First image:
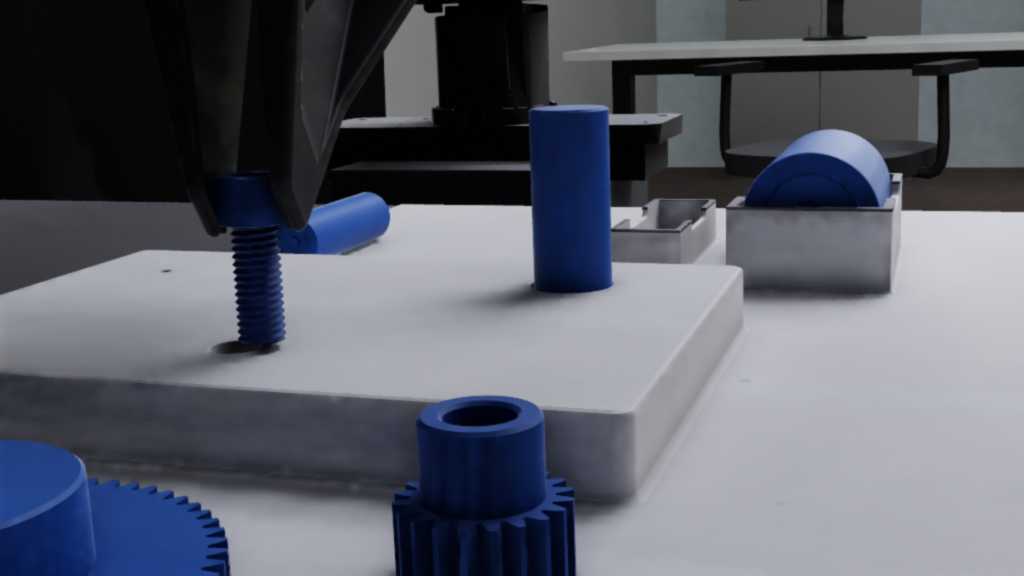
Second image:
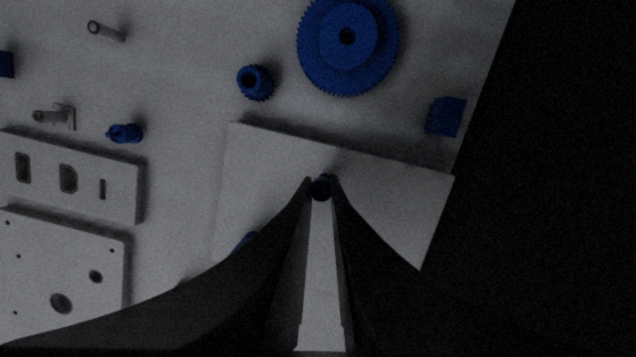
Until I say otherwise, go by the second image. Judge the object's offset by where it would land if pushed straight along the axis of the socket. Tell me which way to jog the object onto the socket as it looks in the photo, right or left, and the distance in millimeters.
Right, 5.2 millimeters

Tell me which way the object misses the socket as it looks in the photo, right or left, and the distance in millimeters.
Left, 5.2 millimeters

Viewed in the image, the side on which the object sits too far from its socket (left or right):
Left

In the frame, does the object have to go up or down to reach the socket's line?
It has to go down in the frame.

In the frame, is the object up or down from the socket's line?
It's up from the line in the frame.
